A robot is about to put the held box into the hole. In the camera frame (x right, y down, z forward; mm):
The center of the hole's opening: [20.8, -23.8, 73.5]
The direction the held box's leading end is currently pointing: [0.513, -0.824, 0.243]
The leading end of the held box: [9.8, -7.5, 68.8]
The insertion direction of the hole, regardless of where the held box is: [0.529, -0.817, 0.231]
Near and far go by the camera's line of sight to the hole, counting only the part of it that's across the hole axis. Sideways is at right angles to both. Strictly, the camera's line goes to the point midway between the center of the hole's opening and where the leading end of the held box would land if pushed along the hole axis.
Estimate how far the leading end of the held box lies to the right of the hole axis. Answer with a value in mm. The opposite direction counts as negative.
-0.4
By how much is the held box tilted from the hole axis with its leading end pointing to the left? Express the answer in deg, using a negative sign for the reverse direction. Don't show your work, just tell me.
1
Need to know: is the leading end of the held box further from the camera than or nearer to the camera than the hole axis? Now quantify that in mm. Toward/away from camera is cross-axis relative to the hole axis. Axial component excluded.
0.0 mm
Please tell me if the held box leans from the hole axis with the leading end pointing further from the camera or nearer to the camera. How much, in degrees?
Further, 1°
